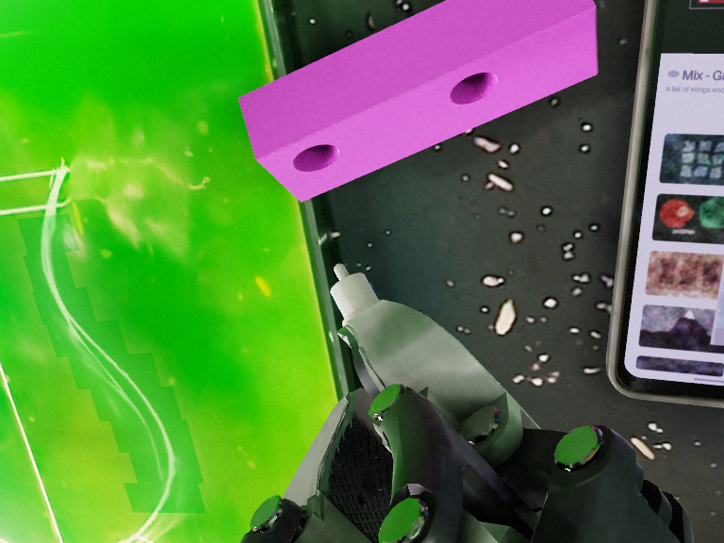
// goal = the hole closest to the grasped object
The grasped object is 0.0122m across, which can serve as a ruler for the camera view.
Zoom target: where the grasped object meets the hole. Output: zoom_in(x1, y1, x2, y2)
zoom_in(130, 80, 430, 380)
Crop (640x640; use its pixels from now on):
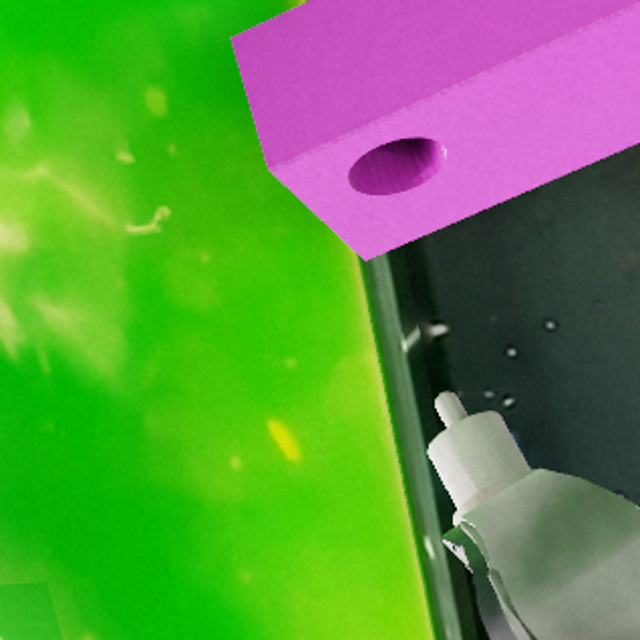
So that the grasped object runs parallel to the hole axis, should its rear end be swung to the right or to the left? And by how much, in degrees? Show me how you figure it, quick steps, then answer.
Leading end at (441, 393)
10 mm back along its center line: (478, 461)
If it were straight, that would be at (464, 467)
The difference has a component of 15.1 px to the right
At about 8.38 px/mm, that's 15.1 / 8.38 = 1.8 mm
Its rear end leans asin(1.8 / 10) = 10° that way, so its leading end points to the left
Answer: 10° left
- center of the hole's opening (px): (397, 167)
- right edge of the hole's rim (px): (446, 151)
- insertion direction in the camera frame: [-0.29, -0.89, 0.35]
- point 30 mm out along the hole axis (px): (463, 372)
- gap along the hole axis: 32.0 mm
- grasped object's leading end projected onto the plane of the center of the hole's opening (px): (372, 172)
